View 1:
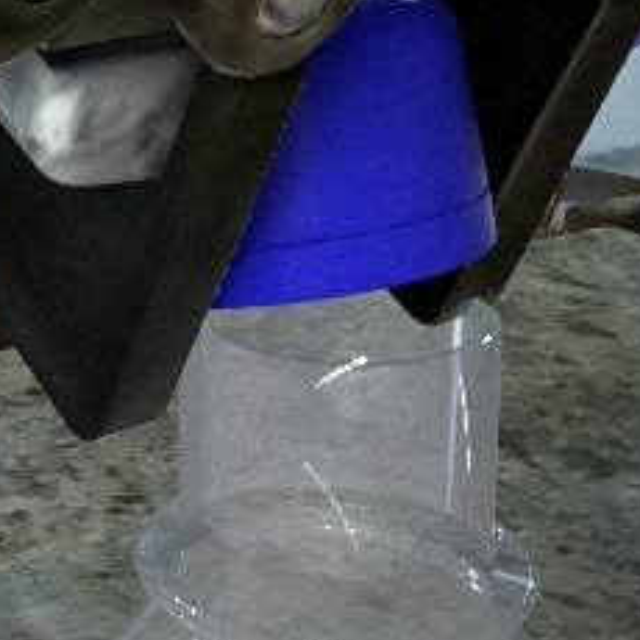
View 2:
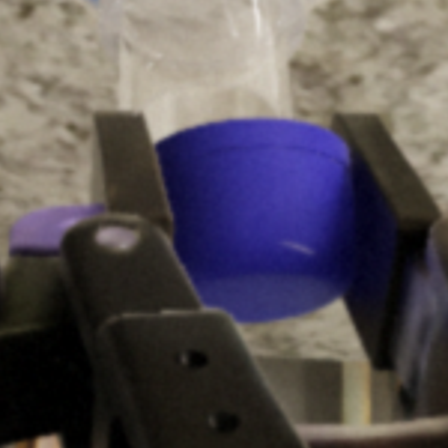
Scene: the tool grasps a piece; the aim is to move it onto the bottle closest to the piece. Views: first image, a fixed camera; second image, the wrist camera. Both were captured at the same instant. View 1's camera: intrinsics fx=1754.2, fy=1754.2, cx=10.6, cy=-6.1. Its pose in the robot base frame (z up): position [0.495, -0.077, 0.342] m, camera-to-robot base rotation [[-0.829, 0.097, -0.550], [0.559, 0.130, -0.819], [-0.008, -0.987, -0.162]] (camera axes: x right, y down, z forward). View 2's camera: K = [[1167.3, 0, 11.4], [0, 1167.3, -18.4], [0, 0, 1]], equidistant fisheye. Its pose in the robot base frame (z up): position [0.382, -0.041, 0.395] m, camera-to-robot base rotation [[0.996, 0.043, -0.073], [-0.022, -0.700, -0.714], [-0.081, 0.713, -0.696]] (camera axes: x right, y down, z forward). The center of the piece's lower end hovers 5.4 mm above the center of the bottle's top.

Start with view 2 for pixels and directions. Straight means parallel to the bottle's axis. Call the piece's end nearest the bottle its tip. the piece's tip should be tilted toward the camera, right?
no

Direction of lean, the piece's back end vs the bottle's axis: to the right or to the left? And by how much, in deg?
right, 1°

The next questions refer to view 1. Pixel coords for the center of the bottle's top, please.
(338, 313)

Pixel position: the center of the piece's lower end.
(299, 261)

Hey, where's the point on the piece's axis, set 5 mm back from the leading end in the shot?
(289, 198)

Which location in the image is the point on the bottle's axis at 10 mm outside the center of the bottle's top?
(341, 192)

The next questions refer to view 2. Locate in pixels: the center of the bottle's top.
(205, 134)

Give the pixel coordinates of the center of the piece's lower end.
(242, 163)

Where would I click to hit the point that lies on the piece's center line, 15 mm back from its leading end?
(249, 265)

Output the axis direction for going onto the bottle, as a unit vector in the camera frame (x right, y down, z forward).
[0.08, -0.71, 0.70]

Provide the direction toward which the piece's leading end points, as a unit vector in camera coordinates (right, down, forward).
[0.03, -0.84, 0.54]

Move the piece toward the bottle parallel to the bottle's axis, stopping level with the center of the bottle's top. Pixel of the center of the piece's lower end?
(241, 133)

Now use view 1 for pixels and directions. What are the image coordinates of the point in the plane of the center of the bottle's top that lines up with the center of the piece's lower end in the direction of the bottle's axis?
(298, 328)
